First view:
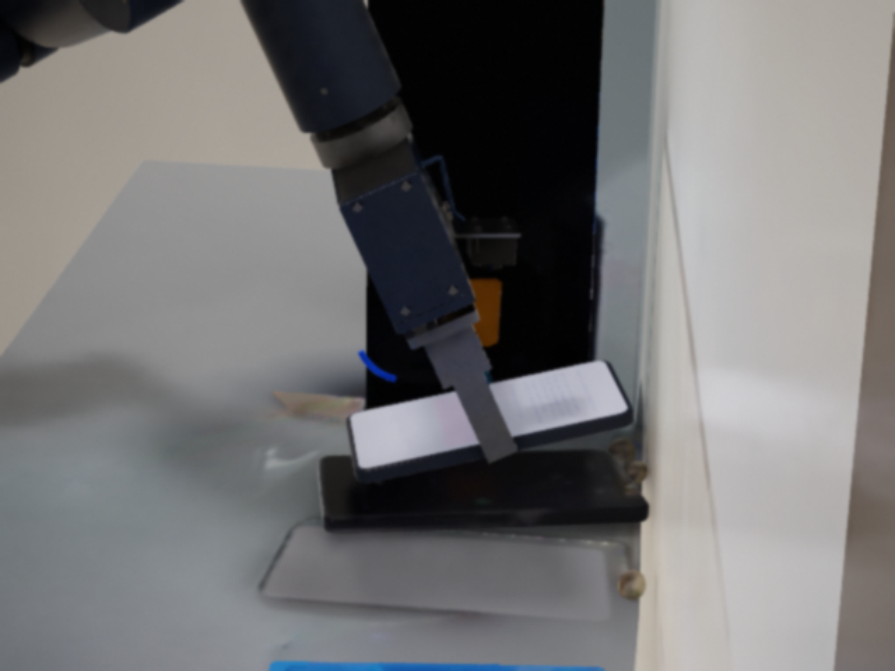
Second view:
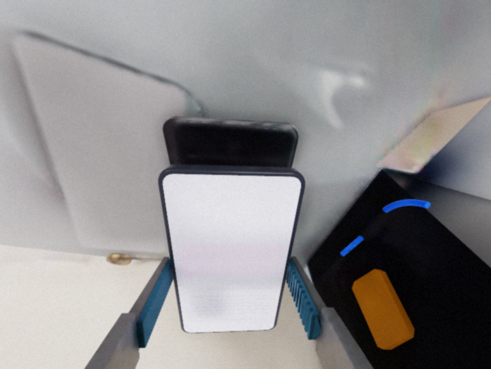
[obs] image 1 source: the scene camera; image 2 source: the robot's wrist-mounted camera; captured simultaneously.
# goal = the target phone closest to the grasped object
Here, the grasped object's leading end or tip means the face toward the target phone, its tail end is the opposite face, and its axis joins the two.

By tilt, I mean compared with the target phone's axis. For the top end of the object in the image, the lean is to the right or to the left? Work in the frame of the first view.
left
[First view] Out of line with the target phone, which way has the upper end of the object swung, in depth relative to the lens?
Toward the lens
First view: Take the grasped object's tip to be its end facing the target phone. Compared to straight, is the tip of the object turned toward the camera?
No
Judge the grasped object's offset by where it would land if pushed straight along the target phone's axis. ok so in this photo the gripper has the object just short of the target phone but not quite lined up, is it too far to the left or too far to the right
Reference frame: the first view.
too far to the right
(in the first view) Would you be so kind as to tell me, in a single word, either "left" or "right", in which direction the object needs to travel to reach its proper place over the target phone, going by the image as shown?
left
